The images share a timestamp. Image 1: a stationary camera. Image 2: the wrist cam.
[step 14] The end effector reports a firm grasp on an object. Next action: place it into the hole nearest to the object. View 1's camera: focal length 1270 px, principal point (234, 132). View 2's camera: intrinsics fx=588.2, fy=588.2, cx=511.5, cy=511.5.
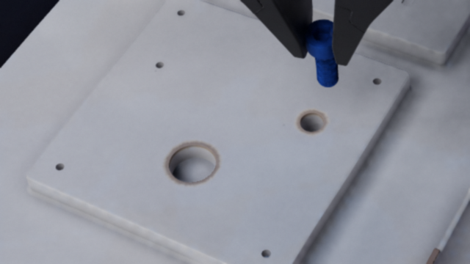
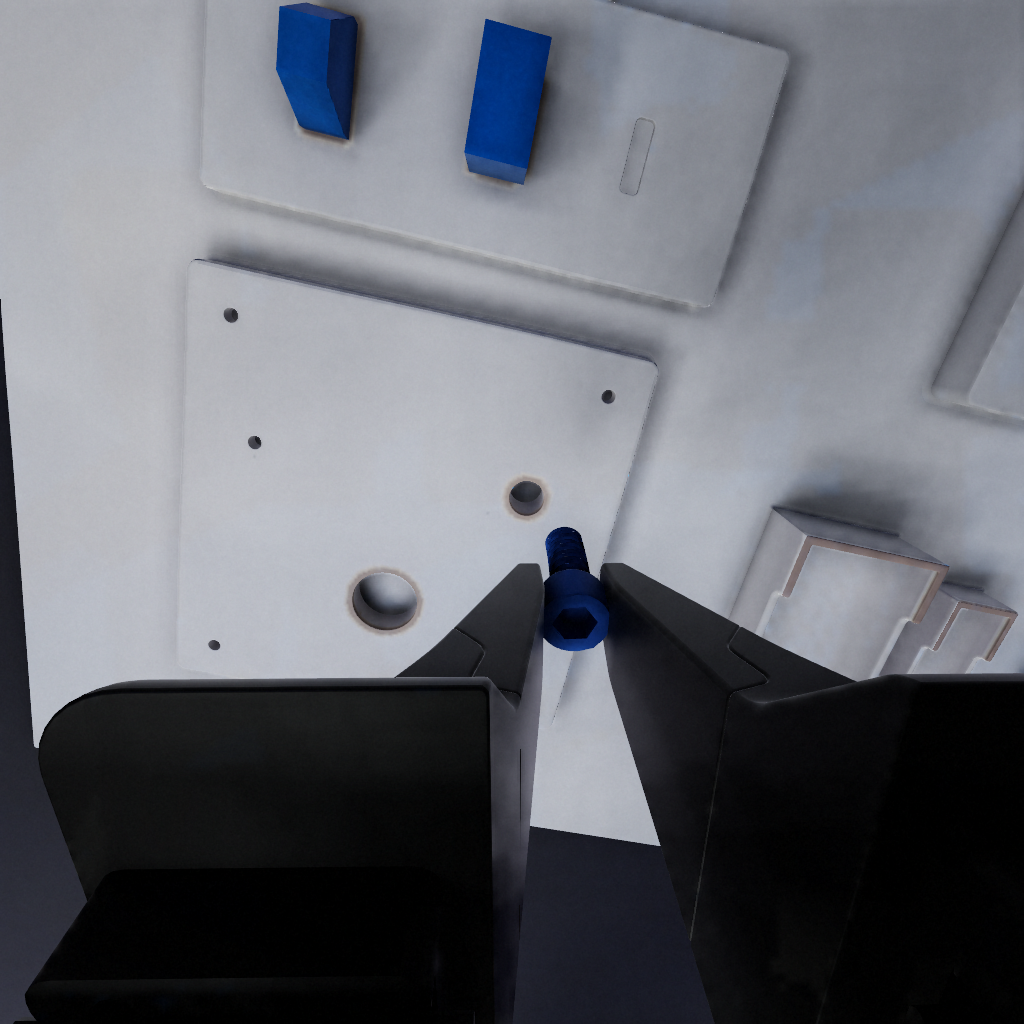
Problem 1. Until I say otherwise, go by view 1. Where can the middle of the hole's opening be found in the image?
(311, 121)
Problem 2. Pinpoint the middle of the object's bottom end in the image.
(327, 78)
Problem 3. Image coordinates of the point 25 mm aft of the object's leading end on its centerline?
(322, 37)
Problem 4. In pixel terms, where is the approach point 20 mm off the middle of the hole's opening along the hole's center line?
(310, 87)
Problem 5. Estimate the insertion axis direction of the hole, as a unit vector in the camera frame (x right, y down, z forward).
[0.08, 0.63, 0.77]
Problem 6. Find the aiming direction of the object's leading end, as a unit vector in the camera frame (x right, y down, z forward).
[0.13, 0.54, 0.83]
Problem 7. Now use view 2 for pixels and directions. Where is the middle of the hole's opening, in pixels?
(526, 498)
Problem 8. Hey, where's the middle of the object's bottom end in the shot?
(563, 541)
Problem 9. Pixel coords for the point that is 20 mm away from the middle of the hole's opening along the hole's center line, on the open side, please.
(529, 527)
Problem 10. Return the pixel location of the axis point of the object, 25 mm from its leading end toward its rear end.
(573, 612)
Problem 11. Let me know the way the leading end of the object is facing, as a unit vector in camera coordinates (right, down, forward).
[0.01, -0.45, 0.89]
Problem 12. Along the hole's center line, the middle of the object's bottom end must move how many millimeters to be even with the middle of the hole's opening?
27.4 mm
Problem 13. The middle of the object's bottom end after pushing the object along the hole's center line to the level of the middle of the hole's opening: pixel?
(554, 499)
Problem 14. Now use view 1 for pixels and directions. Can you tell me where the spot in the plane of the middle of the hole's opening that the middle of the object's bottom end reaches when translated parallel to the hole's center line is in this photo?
(329, 125)
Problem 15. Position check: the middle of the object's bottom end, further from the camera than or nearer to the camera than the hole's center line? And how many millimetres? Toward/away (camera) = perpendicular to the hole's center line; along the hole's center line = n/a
Nearer, 2.3 mm
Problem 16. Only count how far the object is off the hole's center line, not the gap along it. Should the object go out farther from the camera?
Yes
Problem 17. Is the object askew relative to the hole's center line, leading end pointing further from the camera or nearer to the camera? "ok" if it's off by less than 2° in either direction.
Further
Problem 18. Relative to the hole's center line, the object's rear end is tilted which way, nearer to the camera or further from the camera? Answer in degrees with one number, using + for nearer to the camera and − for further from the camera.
+6
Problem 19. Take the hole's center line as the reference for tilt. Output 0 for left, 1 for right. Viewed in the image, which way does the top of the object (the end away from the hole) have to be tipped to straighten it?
1
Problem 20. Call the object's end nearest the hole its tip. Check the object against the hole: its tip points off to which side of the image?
Right
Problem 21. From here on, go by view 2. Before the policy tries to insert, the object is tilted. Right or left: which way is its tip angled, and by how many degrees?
Right, 2 degrees
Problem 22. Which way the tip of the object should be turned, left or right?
It should be turned to the left.
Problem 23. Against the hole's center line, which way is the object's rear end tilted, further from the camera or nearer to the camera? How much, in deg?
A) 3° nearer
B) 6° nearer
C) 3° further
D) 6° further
D
